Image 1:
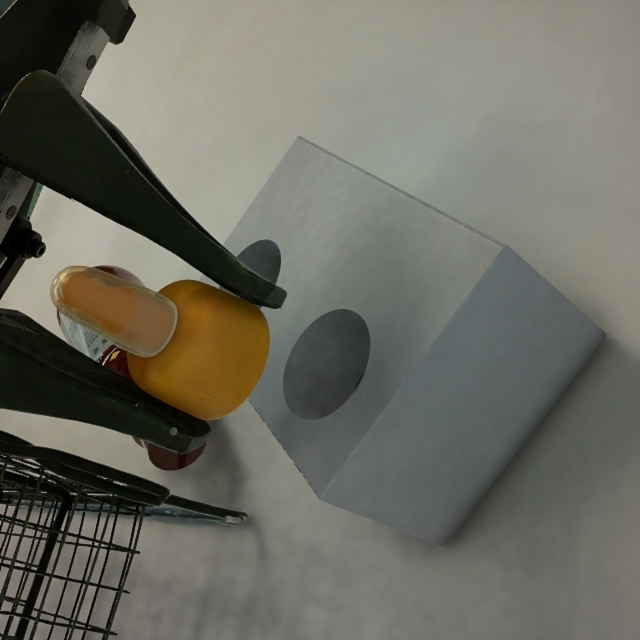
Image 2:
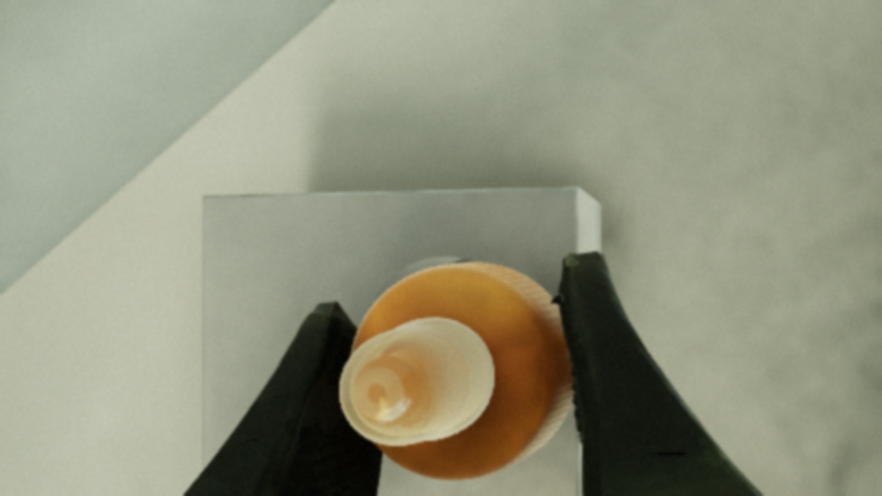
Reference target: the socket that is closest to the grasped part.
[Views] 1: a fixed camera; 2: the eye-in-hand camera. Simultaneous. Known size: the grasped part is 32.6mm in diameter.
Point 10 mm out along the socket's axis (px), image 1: (299, 349)
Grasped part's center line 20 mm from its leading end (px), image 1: (165, 332)

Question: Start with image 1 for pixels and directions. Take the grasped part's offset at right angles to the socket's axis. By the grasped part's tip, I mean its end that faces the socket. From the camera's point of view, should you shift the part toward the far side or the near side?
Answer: The near side
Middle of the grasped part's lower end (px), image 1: (225, 360)
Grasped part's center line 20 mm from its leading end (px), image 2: (442, 368)
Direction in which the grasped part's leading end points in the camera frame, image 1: [0.64, 0.38, 0.67]
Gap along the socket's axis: 27 mm
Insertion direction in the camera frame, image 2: [0.26, 0.01, 0.97]

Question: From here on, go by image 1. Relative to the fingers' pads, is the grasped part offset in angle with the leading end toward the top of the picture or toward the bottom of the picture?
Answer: Down
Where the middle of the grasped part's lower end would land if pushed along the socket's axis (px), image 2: (507, 348)

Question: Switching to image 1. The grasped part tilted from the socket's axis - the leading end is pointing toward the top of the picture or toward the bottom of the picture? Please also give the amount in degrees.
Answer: 0°

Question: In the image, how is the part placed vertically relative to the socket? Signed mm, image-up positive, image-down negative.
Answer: -12 mm

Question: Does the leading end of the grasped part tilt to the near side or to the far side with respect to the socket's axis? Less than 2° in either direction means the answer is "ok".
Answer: Far side

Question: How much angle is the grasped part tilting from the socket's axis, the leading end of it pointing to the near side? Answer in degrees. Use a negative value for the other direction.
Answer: -5
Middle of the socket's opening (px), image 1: (324, 362)
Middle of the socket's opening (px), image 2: (445, 343)
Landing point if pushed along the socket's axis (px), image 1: (298, 396)
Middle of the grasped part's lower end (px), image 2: (475, 364)
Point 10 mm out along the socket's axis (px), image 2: (431, 348)

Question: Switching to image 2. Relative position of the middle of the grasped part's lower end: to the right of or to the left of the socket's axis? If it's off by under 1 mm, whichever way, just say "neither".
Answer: Right

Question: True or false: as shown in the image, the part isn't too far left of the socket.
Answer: True
